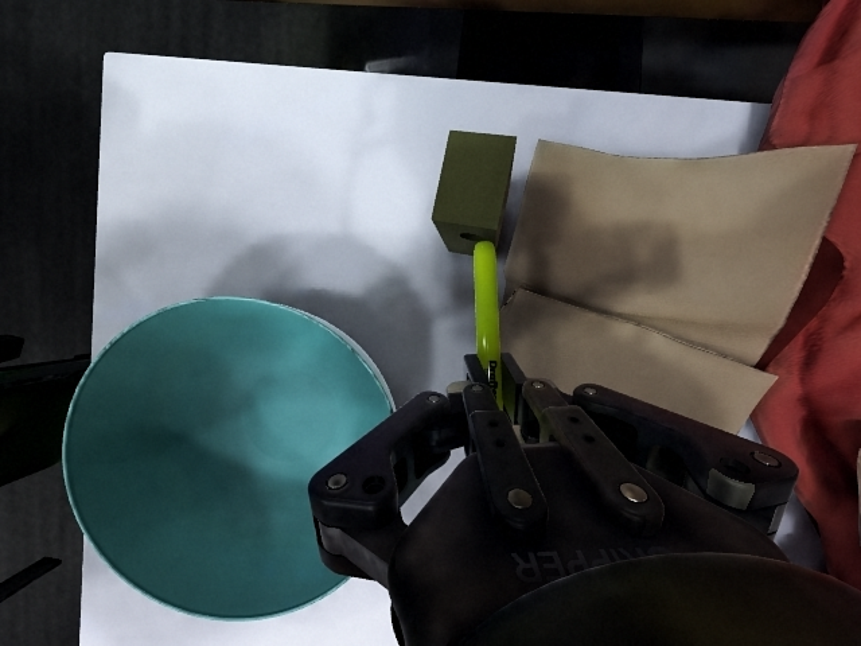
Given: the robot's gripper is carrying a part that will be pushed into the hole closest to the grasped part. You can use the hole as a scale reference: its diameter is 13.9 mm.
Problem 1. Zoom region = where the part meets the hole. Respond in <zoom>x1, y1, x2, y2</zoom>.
<zoom>390, 210, 530, 350</zoom>
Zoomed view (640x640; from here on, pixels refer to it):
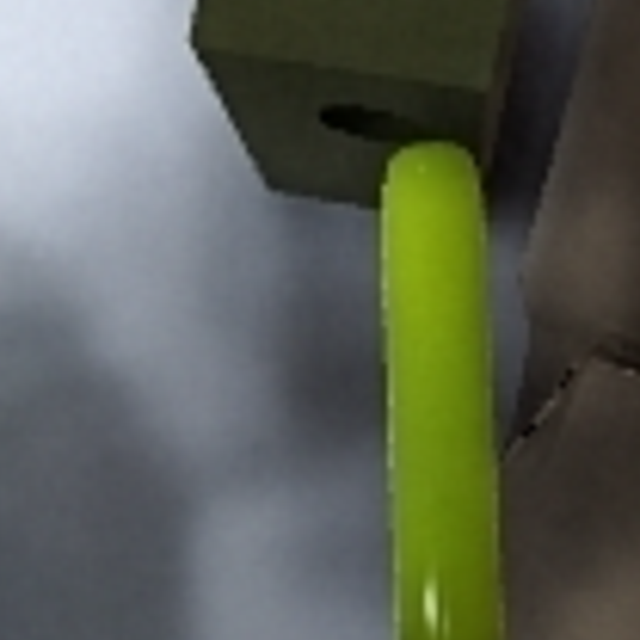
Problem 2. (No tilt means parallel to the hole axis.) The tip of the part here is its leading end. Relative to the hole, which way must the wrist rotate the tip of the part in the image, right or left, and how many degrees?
Right, 15 degrees
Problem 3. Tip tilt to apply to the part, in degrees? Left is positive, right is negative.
-15°
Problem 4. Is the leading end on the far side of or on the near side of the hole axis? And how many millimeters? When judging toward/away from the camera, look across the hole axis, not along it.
Hard to tell from this view: somewhere between 11.0 mm to the near side and 1.0 mm to the far side. I'd look again from closer, or from another side.
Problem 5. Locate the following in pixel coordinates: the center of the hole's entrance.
(373, 125)
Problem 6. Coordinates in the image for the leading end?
(429, 149)
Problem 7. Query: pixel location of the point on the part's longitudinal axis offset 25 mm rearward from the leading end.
(439, 366)
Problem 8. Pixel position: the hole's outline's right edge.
(430, 136)
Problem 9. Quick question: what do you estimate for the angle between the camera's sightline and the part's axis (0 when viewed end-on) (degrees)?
76 degrees
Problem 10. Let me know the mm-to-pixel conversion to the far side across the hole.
2.2
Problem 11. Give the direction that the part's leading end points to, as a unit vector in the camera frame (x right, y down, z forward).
[-0.05, -1.00, 0.00]
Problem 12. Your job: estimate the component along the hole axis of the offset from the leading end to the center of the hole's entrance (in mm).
3.6 mm
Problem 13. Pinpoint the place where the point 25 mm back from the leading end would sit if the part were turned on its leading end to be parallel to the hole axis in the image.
(383, 362)
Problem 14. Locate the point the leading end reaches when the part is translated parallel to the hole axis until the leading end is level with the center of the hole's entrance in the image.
(436, 118)
